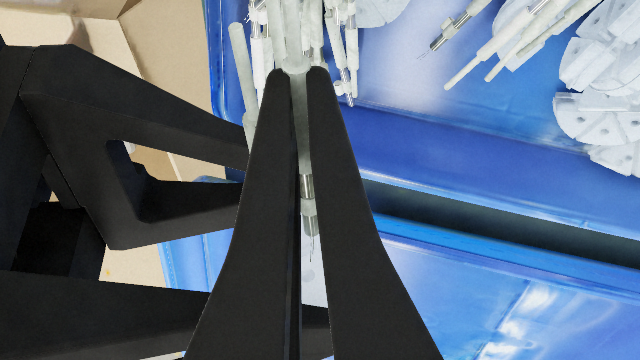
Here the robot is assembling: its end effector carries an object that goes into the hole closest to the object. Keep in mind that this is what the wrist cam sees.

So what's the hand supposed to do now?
Shift the object 1.7 mm left and 2.7 mm towards the camera. Then push it straight in.

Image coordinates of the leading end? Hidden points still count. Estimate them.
(311, 257)

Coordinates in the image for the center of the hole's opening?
(307, 275)

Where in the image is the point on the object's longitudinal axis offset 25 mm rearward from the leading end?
(305, 192)

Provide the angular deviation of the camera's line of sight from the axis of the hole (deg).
30

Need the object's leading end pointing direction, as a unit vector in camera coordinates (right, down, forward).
[0.04, 0.60, 0.80]

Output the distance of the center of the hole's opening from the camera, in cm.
15.7 cm

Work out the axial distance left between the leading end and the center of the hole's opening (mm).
2.9

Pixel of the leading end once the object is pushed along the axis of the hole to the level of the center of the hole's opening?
(312, 264)

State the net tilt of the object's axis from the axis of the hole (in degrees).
2
